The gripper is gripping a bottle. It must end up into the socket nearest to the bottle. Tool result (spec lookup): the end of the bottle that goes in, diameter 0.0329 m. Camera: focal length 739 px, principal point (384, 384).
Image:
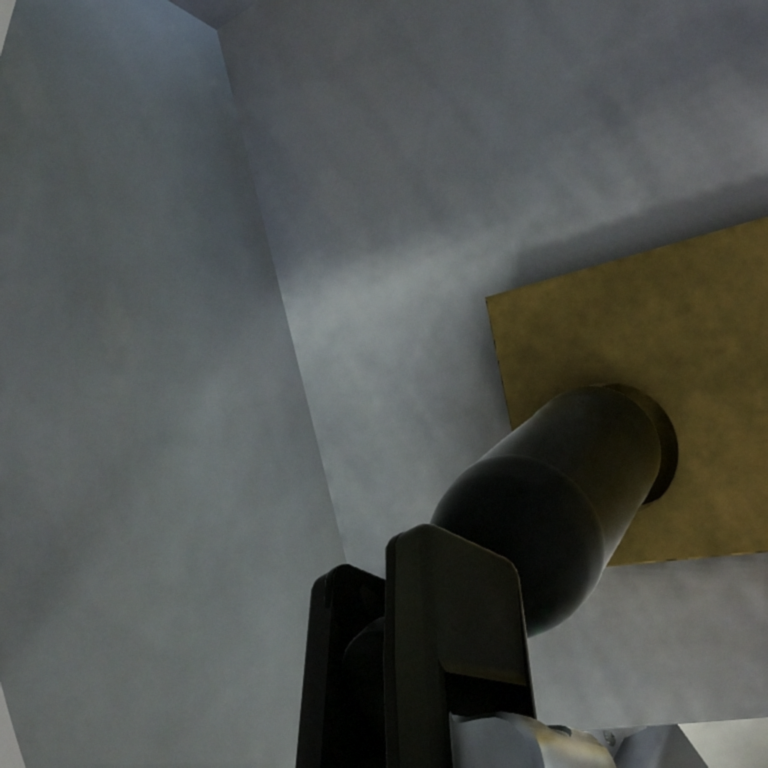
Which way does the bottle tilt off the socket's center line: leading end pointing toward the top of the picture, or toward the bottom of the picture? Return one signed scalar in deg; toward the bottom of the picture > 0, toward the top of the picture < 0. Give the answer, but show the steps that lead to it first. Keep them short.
Leading end at (597, 445)
50 mm back along its center line: (531, 522)
If it were straight, that would be at (537, 463)
The difference has a component of 60.9 px toward the bottom of the picture
At about 5.08 px/mm, that's 60.9 / 5.08 = 12.0 mm
Its back end leans asin(12.0 / 50) = 14° that way, so its leading end points toward the top of the picture
Answer: -14
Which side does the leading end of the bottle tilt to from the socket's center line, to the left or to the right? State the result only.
right
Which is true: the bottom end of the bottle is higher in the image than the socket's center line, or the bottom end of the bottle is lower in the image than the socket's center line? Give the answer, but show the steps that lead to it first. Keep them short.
Leading end at (597, 445), socket at (609, 449)
Gap along the axis ≈ 8.9 mm
Pushed straight in, it lands at (604, 443)
Its miss has a component of 5.4 px toward the top of the picture
Scale that way ≈ 3.78 px/mm
Offset = 5.4 / 3.78 = 1.4 mm
Answer: higher
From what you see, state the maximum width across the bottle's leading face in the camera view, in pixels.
129
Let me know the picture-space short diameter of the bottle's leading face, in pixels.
114
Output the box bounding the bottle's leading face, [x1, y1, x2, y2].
[537, 384, 661, 504]
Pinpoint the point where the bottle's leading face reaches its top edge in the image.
(592, 384)
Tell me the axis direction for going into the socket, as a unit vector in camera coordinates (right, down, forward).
[0.49, 0.00, 0.87]
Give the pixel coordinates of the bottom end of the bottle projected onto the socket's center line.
(601, 451)
